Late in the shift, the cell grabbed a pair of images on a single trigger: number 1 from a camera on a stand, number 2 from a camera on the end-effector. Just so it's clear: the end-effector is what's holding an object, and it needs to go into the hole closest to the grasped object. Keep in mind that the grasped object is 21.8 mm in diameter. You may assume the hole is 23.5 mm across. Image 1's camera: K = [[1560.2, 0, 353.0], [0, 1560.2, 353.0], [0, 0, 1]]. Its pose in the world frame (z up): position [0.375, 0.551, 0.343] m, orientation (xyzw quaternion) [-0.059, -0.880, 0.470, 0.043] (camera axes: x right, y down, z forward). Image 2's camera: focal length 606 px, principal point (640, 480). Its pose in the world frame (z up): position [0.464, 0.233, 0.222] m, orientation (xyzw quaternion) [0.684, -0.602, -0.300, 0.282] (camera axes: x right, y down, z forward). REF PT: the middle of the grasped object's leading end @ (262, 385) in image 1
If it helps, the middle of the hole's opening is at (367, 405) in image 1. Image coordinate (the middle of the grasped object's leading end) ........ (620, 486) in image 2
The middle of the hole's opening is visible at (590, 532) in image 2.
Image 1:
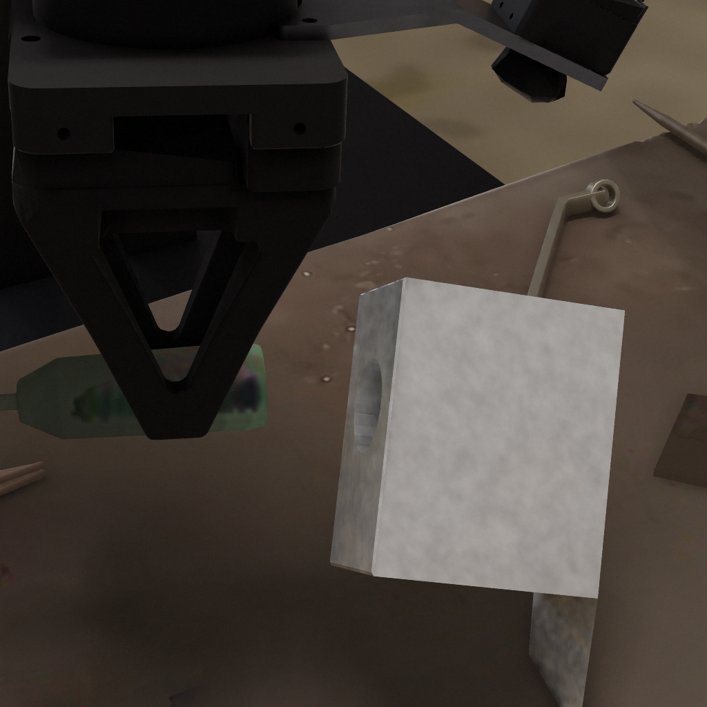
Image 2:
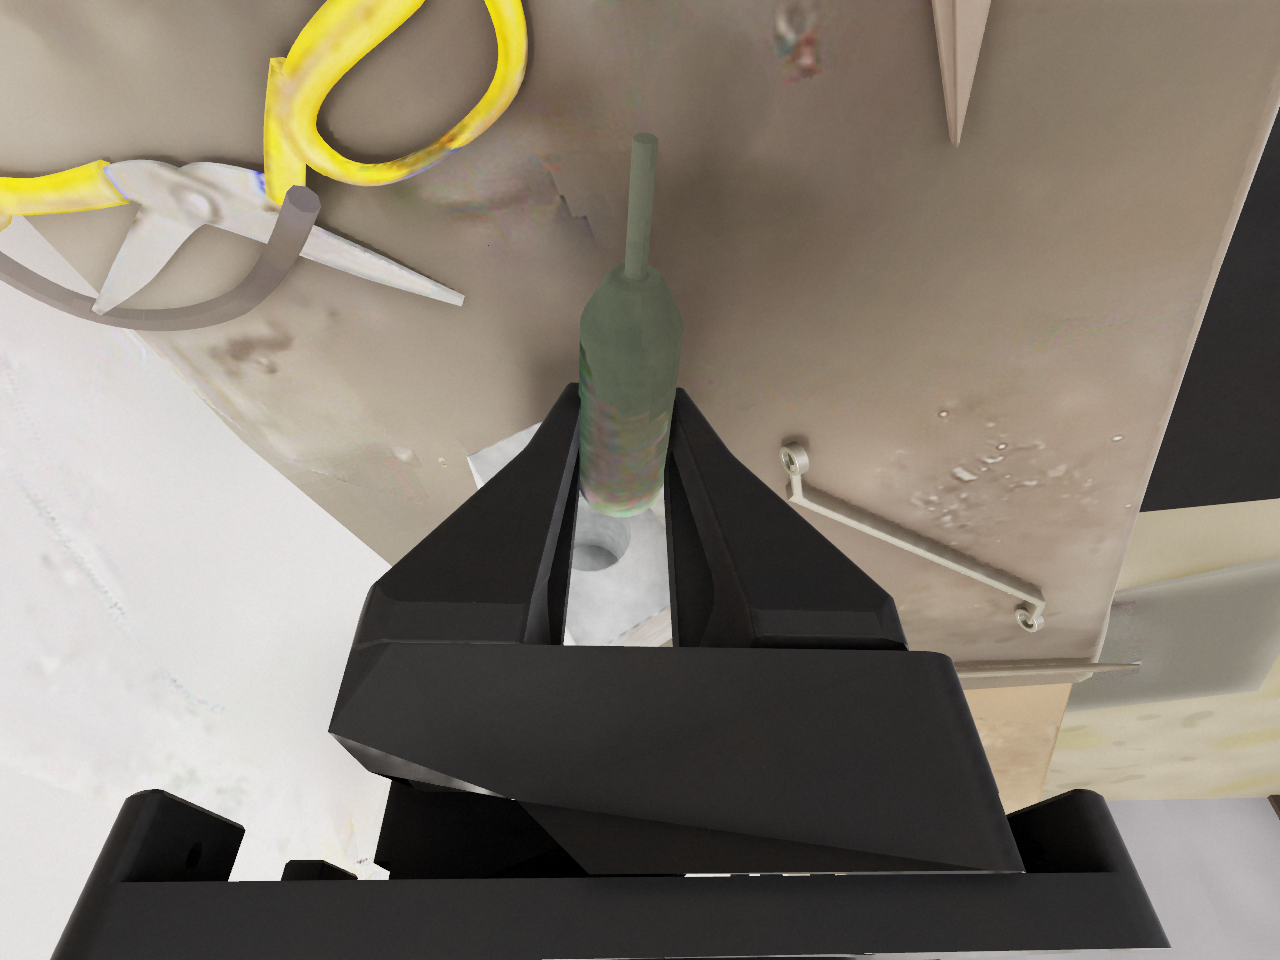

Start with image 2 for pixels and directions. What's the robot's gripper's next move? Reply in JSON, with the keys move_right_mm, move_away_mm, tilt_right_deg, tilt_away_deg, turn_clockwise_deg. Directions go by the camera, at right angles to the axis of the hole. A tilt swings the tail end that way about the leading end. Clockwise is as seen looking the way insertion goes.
{"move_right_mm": -7.3, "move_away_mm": -2.4, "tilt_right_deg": 1, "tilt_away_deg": -13, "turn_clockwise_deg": 0}
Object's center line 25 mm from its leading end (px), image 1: (161, 391)
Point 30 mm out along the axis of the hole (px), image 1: (249, 389)
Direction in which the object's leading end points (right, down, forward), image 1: [0.99, -0.06, 0.16]
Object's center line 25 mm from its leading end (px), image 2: (625, 415)
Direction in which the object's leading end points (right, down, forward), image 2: [-0.07, 0.65, 0.76]
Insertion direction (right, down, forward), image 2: [-0.08, 0.46, 0.88]
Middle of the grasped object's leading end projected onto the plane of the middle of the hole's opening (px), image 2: (615, 526)
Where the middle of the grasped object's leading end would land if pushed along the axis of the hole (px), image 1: (360, 397)
